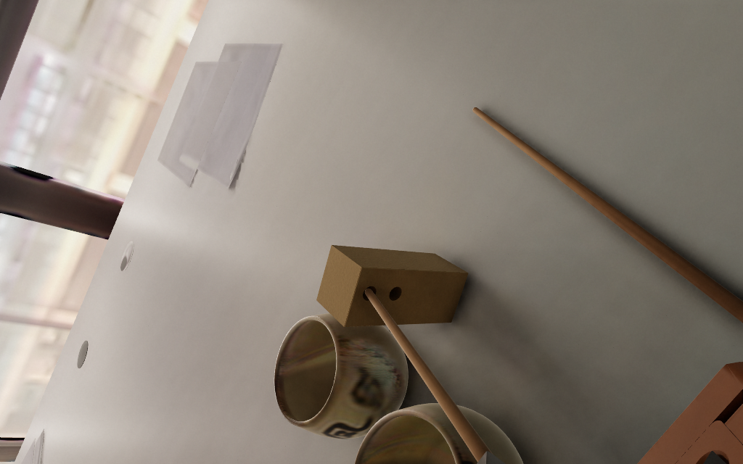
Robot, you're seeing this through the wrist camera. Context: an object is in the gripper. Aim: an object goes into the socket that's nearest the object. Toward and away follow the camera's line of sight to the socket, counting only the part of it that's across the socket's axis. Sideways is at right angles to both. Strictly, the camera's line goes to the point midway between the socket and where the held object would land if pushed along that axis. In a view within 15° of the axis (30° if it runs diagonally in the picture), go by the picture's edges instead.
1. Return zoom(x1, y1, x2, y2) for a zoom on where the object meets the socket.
zoom(320, 240, 420, 340)
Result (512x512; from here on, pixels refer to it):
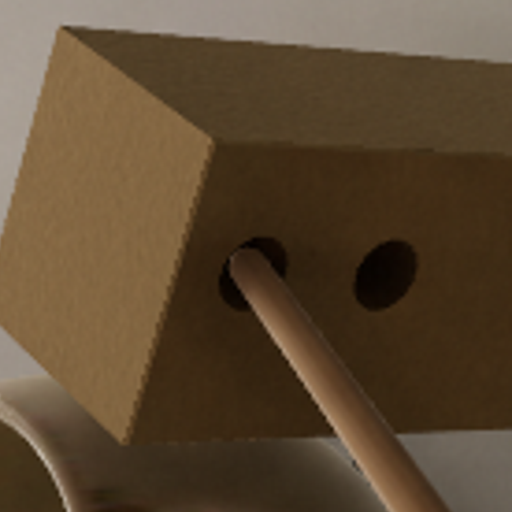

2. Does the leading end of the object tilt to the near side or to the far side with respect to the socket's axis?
far side
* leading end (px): [241, 256]

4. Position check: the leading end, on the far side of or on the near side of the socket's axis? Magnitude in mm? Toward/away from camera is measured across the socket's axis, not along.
3.2 mm to the near side

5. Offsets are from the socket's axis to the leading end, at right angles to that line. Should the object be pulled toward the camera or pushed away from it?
pushed
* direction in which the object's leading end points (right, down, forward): [-0.39, -0.44, 0.81]
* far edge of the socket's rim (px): [276, 291]
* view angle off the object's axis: 41°
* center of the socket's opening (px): [253, 273]
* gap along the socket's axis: 0.4 mm

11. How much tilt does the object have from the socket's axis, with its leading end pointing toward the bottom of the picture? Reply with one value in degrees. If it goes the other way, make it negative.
-11

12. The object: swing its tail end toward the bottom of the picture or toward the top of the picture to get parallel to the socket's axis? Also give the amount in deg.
11° up
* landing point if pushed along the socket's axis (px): [238, 254]
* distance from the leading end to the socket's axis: 3.3 mm
